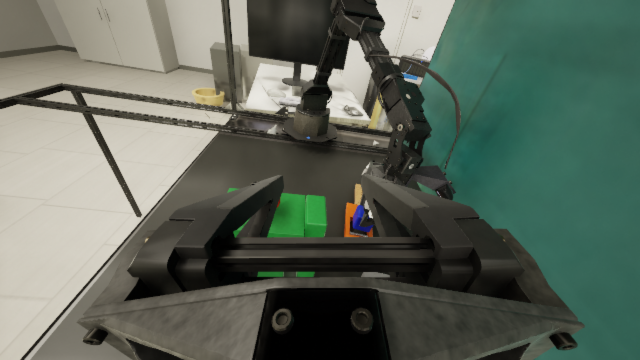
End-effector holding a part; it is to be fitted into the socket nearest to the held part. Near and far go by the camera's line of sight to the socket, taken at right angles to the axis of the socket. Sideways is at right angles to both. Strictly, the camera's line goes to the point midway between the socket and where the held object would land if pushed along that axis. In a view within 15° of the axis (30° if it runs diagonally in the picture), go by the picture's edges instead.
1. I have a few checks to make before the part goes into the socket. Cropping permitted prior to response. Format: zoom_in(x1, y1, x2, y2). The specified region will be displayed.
zoom_in(310, 180, 410, 280)
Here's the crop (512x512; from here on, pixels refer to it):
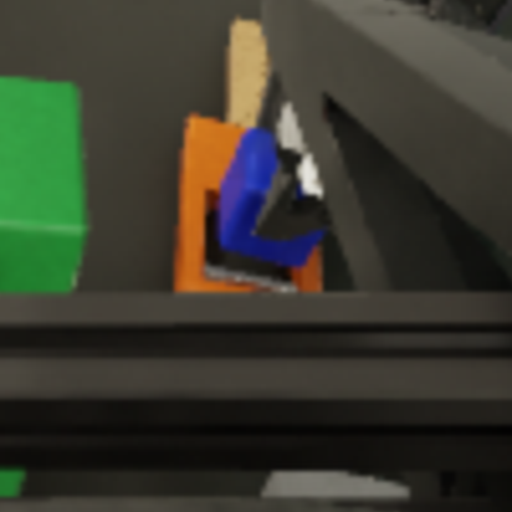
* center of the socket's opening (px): (252, 241)
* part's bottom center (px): (259, 228)
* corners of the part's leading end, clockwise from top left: (219, 187), (297, 208), (301, 272), (218, 250)
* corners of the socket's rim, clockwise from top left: (205, 187), (298, 206), (302, 300), (201, 278)
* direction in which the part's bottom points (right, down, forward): [-0.23, 0.79, 0.58]
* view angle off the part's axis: 48°
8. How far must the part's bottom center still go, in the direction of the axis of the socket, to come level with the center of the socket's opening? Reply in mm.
Unclear from this far: probably 0 to 32 mm. A closer look would settle it.
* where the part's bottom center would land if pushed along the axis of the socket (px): (252, 245)
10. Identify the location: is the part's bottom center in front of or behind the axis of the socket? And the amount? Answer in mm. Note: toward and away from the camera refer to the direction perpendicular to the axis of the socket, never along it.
Can't tell exactly from this view: somewhere between 6.0 mm in front and 8.0 mm behind. I'd look again from closer, or from another side.
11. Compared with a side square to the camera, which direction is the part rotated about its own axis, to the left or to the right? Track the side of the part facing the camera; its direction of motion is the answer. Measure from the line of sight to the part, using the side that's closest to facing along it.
right
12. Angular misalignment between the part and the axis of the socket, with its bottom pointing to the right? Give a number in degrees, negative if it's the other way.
-3
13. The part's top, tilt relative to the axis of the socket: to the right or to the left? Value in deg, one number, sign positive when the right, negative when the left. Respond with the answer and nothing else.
3
